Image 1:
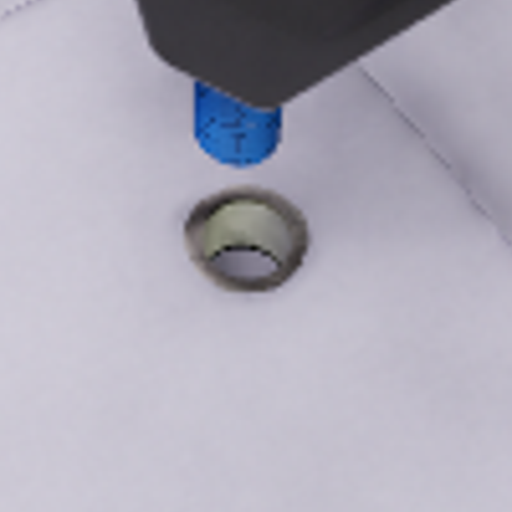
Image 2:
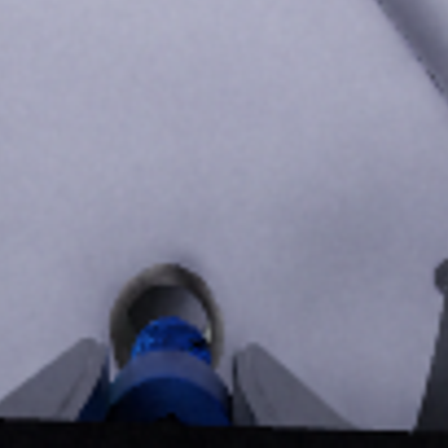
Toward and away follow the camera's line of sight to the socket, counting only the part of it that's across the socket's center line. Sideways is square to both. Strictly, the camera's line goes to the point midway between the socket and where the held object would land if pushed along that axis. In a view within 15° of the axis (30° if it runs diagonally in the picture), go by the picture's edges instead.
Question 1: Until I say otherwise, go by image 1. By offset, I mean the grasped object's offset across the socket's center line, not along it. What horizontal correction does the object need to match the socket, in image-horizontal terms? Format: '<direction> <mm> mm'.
right 1.6 mm
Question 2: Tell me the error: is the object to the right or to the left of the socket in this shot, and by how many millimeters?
To the left, 1.6 millimeters
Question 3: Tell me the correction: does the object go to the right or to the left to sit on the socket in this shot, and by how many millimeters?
To the right, 1.6 millimeters
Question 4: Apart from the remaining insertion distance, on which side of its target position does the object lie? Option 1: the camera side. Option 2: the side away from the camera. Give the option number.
2
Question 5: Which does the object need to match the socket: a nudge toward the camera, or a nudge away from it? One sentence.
It needs a nudge toward the camera.
